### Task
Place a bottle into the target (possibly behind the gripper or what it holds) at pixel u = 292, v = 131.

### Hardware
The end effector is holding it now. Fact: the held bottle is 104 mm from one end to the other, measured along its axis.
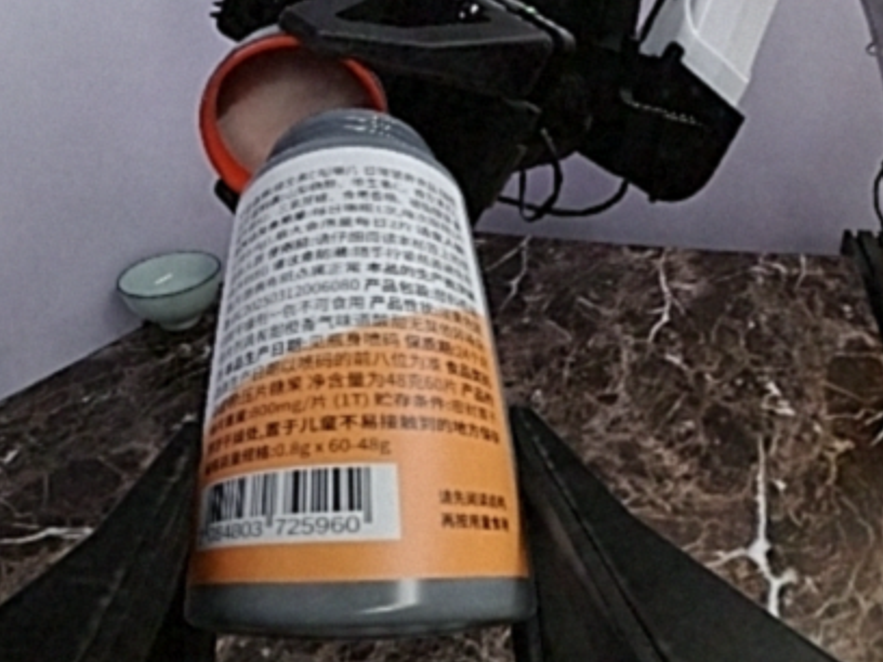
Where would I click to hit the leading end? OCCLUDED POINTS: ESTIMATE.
[349, 175]

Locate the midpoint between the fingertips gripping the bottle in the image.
[357, 445]

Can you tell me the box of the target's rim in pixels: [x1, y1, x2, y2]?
[206, 46, 380, 207]

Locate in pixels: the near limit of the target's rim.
[297, 45]

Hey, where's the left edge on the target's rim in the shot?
[205, 124]

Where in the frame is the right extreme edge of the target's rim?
[380, 138]

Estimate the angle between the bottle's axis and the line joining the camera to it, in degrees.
42

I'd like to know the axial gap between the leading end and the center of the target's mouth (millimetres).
11.5

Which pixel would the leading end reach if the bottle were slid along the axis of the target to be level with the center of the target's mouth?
[349, 155]

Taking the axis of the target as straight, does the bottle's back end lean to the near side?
No

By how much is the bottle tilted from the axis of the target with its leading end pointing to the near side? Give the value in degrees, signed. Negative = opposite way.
15

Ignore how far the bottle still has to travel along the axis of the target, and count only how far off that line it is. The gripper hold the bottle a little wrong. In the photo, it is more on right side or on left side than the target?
Right side

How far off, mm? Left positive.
-15.7 mm

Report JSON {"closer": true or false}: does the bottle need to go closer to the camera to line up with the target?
{"closer": true}

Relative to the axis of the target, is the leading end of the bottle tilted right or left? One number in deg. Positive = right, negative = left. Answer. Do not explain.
-2

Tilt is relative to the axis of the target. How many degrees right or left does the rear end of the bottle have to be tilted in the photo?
2° left.
